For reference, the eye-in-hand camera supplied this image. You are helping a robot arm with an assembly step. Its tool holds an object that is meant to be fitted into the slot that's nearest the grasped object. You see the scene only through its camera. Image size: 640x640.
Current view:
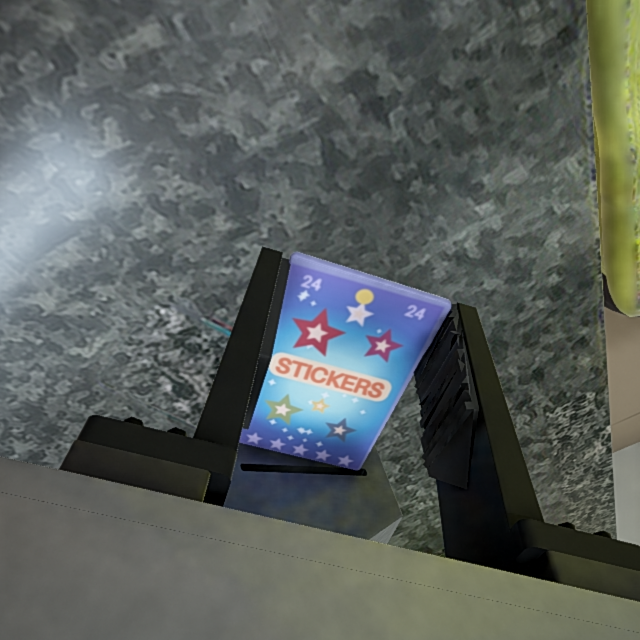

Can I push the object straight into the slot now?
Not yet. Tilt the object's tail end 5.3° away from the viewer, pivoting on its leading end. Turn it 14.6° anticlockwise, as seen from its tail end. Move the object 5 mm to the right and 4 mm toward the viewer. Then guide it straight in.
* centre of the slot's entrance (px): (306, 469)
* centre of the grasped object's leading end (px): (298, 455)
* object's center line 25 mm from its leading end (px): (316, 412)
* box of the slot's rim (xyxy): [240, 463, 367, 475]
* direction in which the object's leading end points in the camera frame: [-0.28, 0.77, 0.58]
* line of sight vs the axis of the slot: 45.5°
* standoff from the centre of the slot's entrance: 2 mm
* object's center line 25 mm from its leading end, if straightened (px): (317, 407)
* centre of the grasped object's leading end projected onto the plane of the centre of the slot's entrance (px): (297, 458)
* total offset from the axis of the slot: 6 mm
